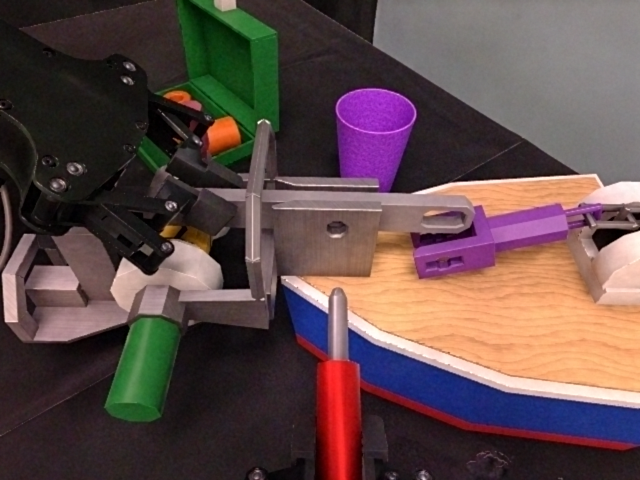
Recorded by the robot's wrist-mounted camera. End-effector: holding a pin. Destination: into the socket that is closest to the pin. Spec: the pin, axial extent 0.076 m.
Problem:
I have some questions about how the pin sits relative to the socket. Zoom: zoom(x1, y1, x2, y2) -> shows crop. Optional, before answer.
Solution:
zoom(250, 190, 410, 350)
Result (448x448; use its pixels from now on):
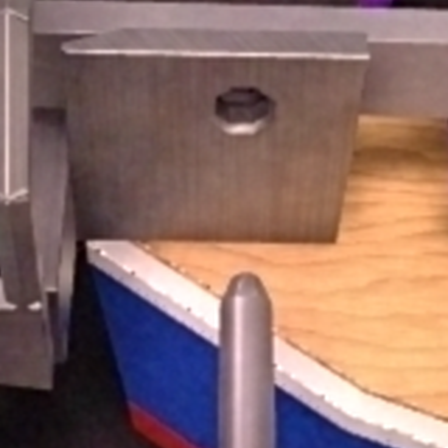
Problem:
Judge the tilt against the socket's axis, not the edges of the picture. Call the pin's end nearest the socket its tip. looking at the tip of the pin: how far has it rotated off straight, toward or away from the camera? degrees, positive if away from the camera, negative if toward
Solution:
-9°
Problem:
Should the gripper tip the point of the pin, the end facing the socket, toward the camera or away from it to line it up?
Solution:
Away from it
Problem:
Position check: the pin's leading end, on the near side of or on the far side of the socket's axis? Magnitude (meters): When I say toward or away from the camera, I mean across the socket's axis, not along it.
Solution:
0.0030 m to the far side
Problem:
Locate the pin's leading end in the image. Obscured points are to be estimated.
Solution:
x=245, y=277
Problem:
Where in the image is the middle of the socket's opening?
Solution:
x=242, y=110
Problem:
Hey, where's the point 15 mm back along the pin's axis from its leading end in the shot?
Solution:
x=246, y=369
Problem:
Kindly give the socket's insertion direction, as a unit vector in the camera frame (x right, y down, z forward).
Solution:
[0.01, -0.75, 0.66]
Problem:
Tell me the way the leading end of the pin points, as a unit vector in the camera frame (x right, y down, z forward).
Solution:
[0.02, -0.85, 0.53]
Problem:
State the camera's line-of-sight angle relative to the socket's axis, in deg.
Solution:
48
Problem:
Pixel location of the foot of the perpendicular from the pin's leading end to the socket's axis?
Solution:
x=245, y=265
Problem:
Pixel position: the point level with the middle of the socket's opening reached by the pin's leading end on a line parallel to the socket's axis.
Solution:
x=242, y=122
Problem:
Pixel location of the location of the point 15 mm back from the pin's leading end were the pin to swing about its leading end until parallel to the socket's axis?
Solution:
x=247, y=361
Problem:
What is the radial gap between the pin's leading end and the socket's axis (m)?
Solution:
0.0030
